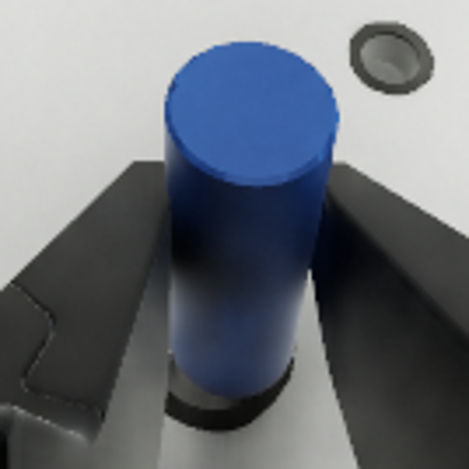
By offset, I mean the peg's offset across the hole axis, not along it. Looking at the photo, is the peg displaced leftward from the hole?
No

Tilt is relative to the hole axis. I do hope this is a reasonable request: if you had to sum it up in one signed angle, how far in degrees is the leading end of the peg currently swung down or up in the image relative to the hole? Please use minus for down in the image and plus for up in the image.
-12°

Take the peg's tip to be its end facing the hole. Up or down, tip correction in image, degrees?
Up 12°
